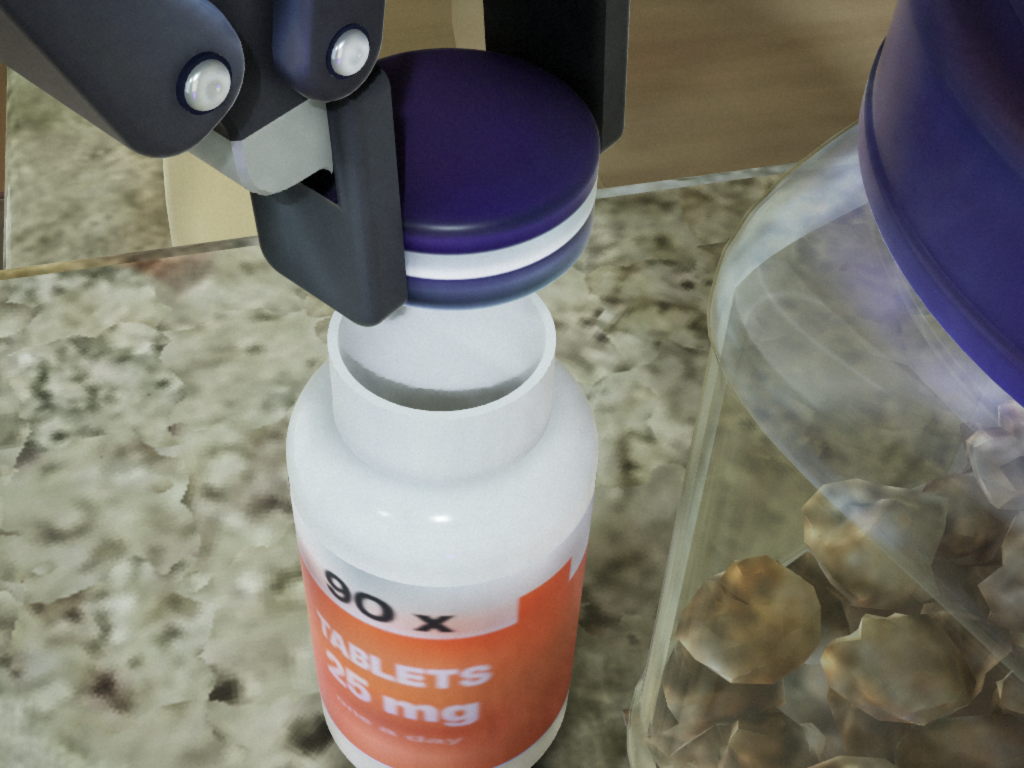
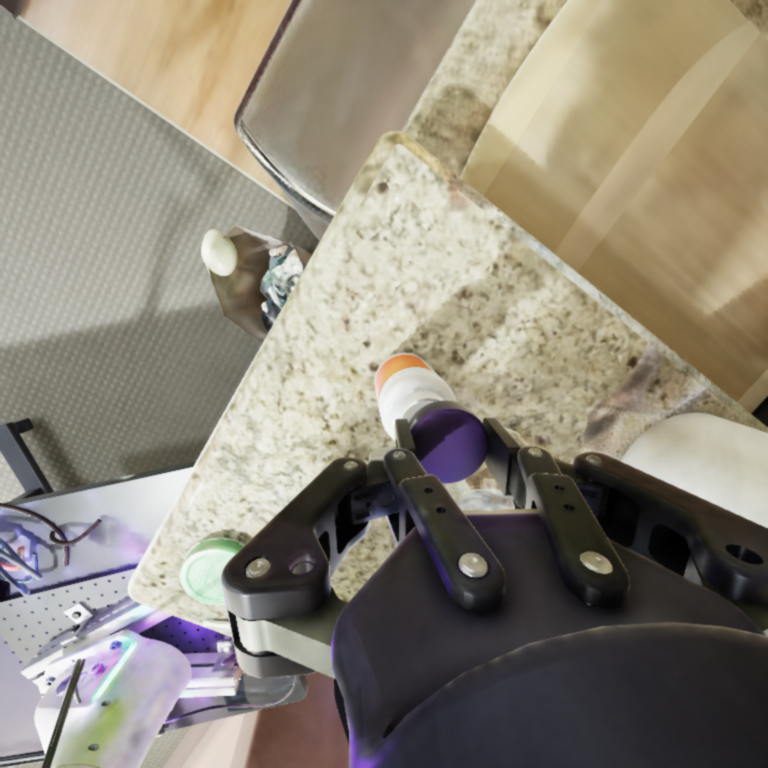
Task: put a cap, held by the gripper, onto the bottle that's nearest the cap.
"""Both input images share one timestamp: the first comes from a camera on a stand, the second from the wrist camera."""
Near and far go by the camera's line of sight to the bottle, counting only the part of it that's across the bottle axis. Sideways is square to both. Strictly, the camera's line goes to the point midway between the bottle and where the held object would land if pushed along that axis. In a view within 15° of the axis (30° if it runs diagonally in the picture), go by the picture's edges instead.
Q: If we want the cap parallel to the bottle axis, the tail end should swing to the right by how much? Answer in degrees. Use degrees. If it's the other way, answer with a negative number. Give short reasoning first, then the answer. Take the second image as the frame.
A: Leading end at (442, 435)
10 mm back along its center line: (446, 444)
If it were straight, that would be at (447, 444)
The difference has a component of 0.4 px to the left
At about 2.02 px/mm, that's 0.4 / 2.02 = 0.2 mm
Its tail end leans asin(0.2 / 10) = 1° that way, so its leading end points to the right
Answer: +1
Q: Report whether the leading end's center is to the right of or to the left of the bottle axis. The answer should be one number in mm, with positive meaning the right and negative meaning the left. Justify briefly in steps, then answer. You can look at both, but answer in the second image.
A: Leading end at (442, 435), bottle at (426, 426)
Gap along the axis ≈ 19.0 mm
Pushed straight on, it lands at (434, 422)
Its miss has a component of 8.6 px to the right
Scale that way ≈ 1.72 px/mm
Offset = 8.6 / 1.72 = 5.0 mm
Answer: +5.0
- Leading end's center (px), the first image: (451, 213)
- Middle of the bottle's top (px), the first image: (442, 333)
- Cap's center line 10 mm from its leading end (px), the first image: (450, 156)
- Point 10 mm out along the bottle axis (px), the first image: (441, 284)
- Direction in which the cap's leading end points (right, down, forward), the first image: [-0.02, 0.67, 0.74]
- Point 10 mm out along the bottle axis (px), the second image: (430, 433)
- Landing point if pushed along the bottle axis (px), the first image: (451, 311)
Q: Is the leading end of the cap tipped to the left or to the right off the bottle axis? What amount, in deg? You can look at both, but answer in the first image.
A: 0 degrees
